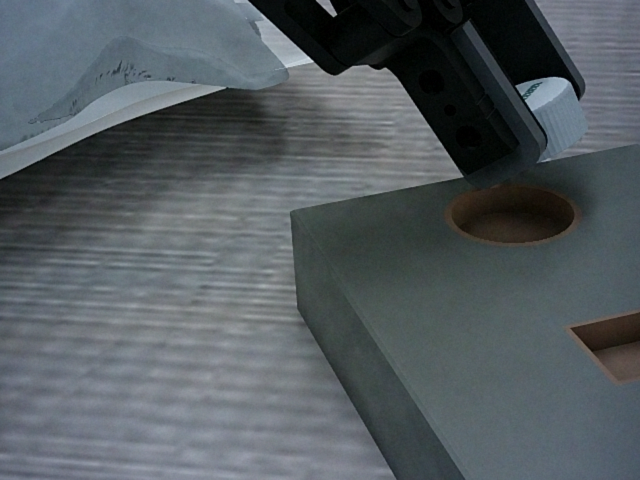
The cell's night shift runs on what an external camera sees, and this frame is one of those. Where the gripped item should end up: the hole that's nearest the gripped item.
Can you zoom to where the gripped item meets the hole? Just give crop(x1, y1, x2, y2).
crop(380, 10, 640, 270)
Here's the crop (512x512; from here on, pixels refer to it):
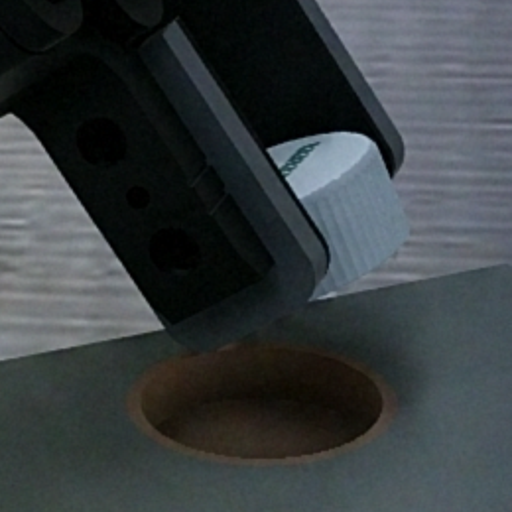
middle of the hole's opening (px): (260, 401)
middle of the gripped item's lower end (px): (296, 269)
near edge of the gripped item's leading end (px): (291, 309)
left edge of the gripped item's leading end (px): (184, 308)
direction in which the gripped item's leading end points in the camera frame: [0.39, 0.87, 0.30]
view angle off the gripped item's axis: 73°

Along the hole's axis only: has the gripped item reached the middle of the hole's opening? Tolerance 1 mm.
no
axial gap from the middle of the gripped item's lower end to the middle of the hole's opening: 16.5 mm
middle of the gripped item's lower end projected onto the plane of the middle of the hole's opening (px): (294, 381)

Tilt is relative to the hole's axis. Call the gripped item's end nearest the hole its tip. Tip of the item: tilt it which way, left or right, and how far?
21° to the left

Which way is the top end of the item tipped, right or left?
It's tipped left.

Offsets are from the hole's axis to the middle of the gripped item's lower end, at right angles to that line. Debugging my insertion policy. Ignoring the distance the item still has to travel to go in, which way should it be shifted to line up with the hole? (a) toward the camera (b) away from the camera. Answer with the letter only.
a

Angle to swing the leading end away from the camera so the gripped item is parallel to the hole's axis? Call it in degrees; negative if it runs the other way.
7

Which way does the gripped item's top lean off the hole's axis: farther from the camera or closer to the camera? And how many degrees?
farther, 7°
